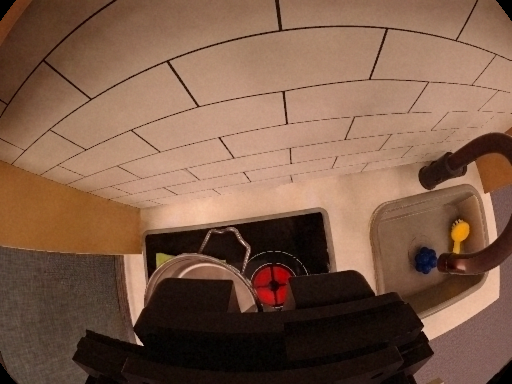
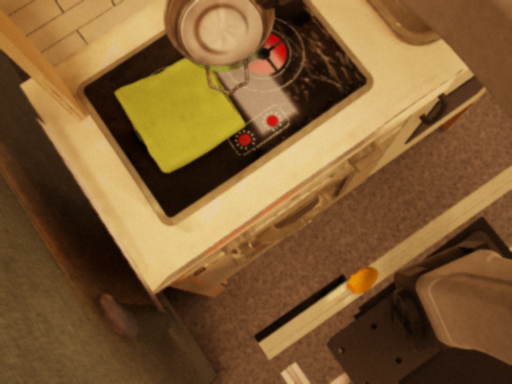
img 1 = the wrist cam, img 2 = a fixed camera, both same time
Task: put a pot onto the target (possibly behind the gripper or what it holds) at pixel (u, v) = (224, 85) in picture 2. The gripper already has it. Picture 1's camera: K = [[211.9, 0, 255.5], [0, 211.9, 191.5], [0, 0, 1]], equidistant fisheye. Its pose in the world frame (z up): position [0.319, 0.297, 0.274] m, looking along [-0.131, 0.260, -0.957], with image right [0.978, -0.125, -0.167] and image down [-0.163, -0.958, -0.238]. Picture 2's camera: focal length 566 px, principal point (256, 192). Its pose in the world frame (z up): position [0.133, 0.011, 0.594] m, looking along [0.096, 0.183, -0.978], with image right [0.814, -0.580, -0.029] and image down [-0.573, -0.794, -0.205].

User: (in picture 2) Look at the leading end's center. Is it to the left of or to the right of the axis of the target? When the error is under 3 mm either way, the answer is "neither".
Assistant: Right

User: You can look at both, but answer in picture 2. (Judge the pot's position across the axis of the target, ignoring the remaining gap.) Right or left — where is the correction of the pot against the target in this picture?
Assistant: Left

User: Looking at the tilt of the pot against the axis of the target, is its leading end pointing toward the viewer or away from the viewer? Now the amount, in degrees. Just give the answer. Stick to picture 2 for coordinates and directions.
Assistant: 1 degree away

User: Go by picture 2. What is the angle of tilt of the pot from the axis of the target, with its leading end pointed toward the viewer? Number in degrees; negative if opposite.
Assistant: -1

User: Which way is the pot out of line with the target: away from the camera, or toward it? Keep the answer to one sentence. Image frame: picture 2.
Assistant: It is out of line away from the camera.

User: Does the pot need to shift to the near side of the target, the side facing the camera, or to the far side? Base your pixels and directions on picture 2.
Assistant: near

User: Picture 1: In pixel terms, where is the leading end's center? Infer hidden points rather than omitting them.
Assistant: (211, 307)

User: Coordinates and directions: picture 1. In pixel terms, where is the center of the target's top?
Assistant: (230, 293)

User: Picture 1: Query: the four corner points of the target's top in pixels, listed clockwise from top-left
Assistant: (144, 234), (322, 210), (338, 343), (159, 345)

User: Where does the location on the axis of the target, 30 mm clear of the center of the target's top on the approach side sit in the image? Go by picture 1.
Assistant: (223, 298)

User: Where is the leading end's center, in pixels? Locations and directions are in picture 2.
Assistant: (221, 29)

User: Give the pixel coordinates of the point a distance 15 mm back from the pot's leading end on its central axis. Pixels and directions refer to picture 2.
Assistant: (220, 22)

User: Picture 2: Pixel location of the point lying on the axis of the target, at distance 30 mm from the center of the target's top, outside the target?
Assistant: (221, 74)

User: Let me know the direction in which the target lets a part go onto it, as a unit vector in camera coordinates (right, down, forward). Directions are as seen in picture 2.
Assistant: [0.03, 0.20, 0.98]

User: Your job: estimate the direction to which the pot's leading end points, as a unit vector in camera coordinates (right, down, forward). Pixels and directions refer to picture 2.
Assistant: [0.03, 0.19, 0.98]

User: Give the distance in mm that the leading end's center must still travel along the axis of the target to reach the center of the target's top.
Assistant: Can't tell exactly from this far: roughly 75 to 140 mm. A closer look would help.

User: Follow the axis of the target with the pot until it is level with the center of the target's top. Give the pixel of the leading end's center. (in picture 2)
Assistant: (229, 73)

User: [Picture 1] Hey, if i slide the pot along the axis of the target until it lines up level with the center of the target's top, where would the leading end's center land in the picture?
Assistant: (239, 286)

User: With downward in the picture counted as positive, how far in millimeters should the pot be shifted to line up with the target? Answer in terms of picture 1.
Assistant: +9.9 mm
